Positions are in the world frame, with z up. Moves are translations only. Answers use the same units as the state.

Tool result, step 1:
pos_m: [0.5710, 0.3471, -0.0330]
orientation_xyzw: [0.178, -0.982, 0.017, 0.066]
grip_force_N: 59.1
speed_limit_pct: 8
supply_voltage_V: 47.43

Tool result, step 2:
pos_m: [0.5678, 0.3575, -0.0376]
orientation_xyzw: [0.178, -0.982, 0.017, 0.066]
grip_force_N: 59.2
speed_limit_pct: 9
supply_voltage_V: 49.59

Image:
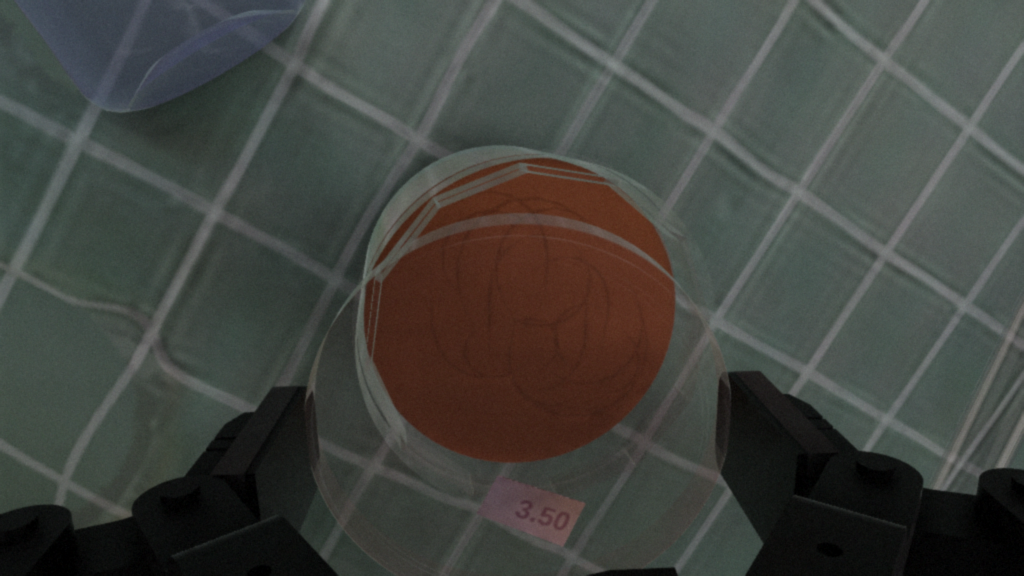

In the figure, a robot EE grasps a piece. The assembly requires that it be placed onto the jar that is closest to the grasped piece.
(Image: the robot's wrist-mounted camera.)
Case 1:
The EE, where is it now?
[0.5678, 0.3575, -0.0376]
